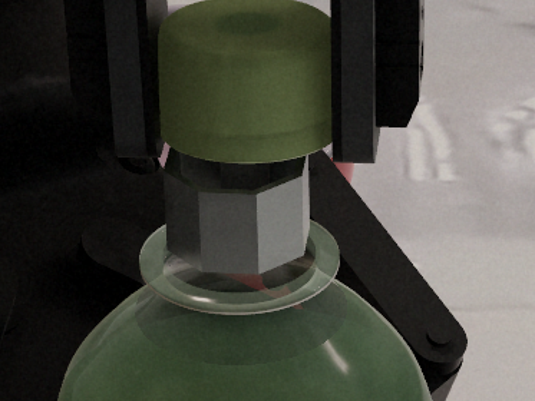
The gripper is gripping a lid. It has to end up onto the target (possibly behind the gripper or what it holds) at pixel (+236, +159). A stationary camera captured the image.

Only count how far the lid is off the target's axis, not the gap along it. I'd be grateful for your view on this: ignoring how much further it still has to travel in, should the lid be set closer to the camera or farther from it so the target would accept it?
closer
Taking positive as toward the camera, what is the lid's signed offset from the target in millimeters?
-5.8 mm
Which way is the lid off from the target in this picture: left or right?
right
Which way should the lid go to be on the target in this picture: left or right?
left
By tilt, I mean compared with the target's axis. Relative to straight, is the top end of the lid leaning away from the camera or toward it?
It leans 6.1 degrees away from the camera.
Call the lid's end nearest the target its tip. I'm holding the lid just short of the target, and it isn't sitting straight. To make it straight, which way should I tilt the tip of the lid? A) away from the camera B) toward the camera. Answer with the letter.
A
